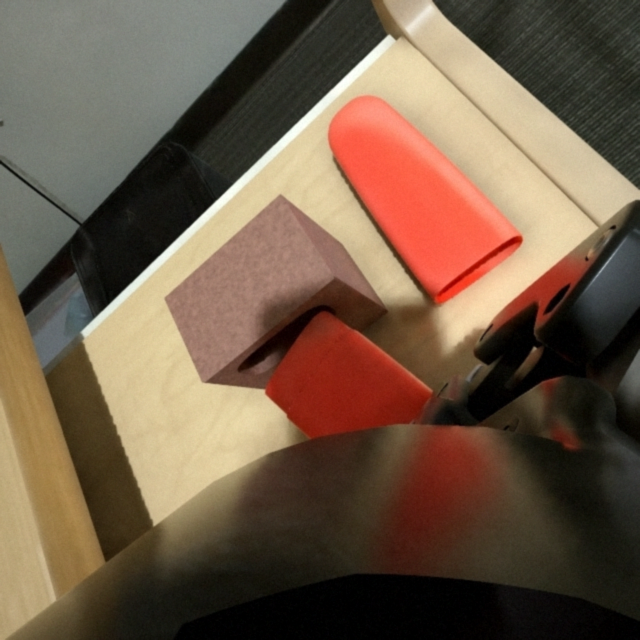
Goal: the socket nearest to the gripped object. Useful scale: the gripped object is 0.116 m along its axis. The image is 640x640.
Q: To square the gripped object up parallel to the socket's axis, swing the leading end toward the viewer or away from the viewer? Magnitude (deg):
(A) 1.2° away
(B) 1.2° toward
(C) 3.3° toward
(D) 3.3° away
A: C
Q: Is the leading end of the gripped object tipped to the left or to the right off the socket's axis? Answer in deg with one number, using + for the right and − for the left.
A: -18.5
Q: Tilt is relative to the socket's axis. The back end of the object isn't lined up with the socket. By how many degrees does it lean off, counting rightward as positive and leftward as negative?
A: +18.5°
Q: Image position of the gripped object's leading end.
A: (298, 353)
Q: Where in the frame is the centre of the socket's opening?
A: (287, 341)
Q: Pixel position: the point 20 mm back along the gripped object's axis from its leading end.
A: (335, 385)
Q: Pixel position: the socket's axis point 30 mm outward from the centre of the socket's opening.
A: (323, 405)
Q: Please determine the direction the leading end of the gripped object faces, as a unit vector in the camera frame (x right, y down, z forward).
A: [-0.72, -0.56, 0.41]
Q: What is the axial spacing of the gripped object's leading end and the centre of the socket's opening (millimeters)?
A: 6.8 mm
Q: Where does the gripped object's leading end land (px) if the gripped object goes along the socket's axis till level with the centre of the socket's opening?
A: (290, 339)
